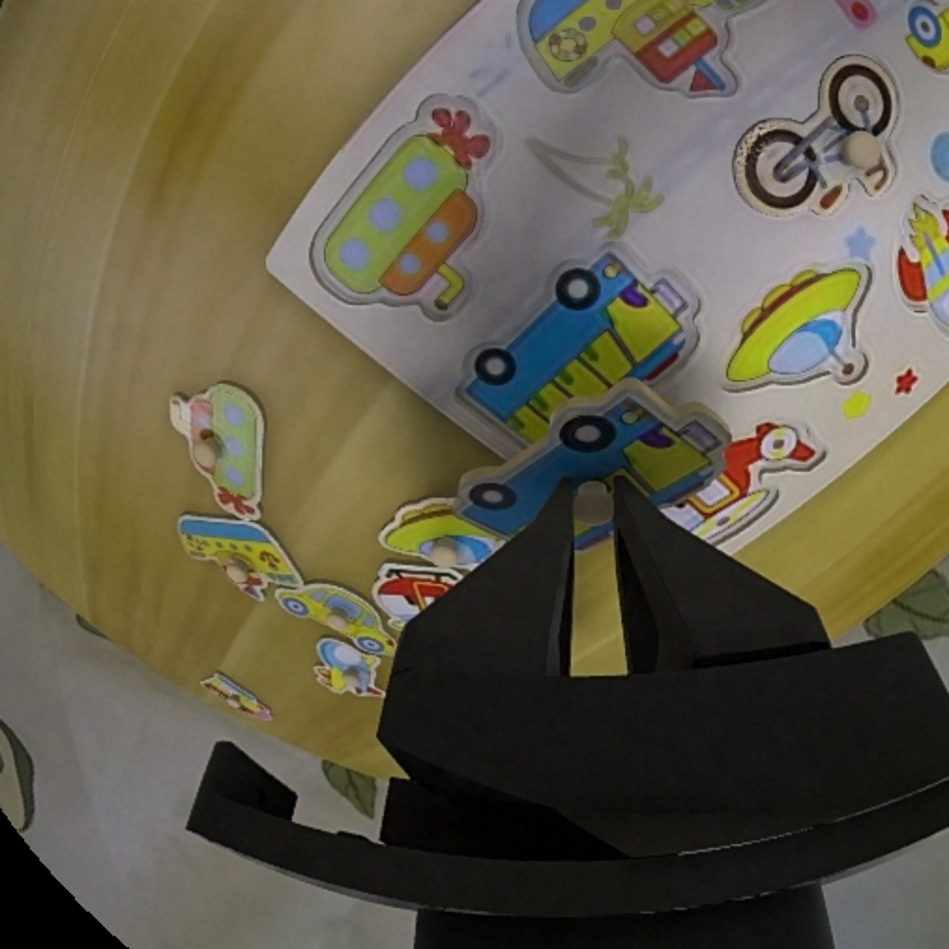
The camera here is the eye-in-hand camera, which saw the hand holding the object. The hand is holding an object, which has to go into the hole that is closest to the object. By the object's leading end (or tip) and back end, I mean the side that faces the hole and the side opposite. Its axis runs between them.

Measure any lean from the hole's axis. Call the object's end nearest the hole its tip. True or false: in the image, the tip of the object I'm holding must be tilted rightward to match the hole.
False

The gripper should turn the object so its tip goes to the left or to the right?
So the tip goes to the left.

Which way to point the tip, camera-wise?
Away from the camera.

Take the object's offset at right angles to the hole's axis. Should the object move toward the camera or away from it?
toward

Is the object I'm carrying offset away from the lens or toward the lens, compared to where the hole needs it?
It's offset away from the lens.

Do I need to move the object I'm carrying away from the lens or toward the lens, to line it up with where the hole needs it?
I need to move it toward the lens.
